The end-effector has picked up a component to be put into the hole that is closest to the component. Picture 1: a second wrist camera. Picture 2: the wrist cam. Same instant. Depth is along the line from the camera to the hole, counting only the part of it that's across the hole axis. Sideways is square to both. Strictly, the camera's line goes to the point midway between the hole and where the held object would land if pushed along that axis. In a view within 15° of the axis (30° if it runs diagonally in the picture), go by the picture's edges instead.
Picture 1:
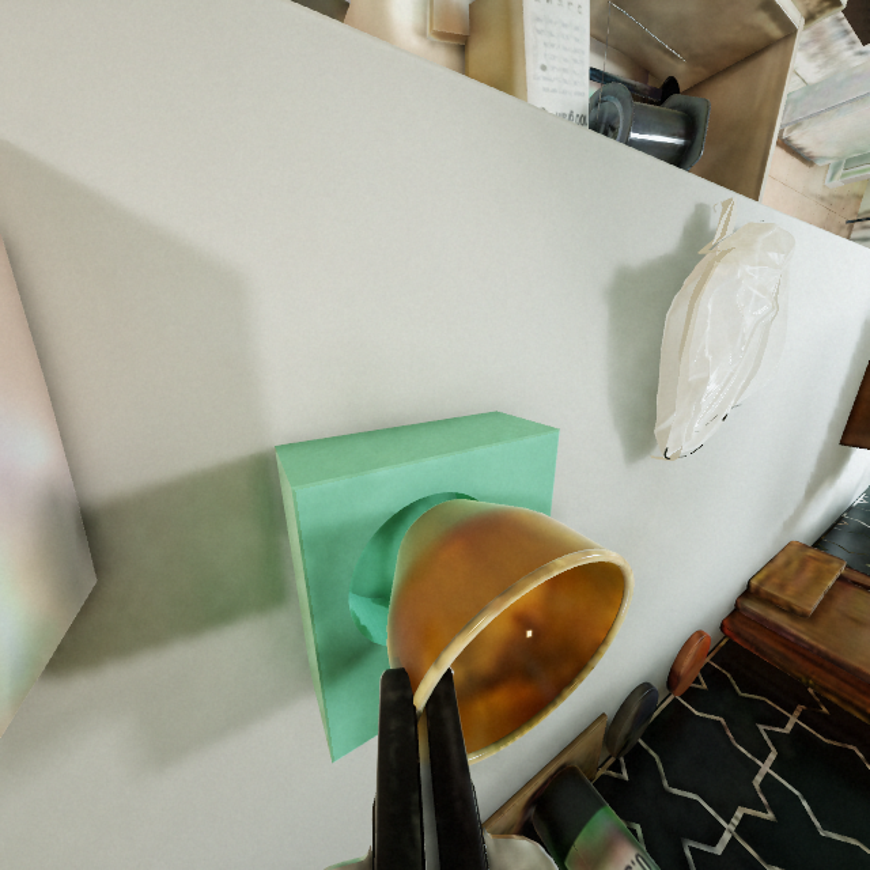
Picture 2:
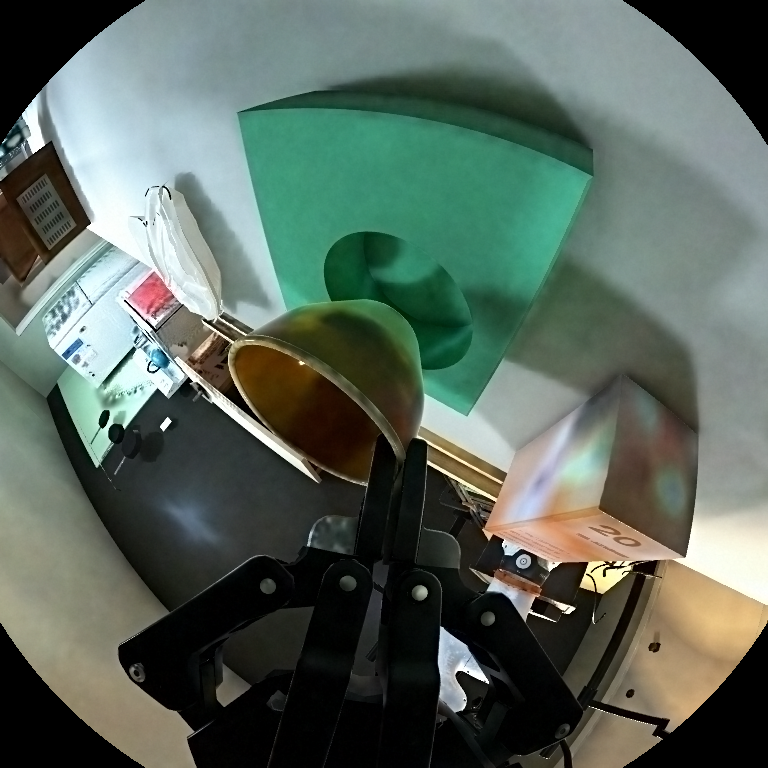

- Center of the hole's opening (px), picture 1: (431, 570)
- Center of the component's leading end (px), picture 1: (442, 539)
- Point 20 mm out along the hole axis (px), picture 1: (460, 604)
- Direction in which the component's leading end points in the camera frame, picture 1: [-0.46, -0.40, 0.80]
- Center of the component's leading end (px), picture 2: (379, 335)
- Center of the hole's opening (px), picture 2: (391, 308)
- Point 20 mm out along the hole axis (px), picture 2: (361, 343)
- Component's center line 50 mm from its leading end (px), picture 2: (307, 423)
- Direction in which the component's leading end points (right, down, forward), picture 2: [0.48, -0.67, 0.57]
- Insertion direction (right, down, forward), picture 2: [0.53, -0.73, 0.43]
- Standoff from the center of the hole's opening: 3.2 mm
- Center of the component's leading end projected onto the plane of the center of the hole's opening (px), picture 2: (383, 330)
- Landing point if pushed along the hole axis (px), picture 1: (438, 534)

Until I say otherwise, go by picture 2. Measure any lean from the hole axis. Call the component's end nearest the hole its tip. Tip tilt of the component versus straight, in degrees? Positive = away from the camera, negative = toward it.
+9°

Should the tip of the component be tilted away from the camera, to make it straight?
No

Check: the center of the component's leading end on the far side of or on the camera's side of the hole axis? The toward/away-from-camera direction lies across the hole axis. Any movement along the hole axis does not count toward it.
Far side

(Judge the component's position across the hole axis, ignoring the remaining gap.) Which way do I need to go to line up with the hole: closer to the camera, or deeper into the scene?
Closer to the camera.

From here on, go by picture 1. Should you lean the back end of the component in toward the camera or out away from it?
toward

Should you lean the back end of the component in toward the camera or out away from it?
toward
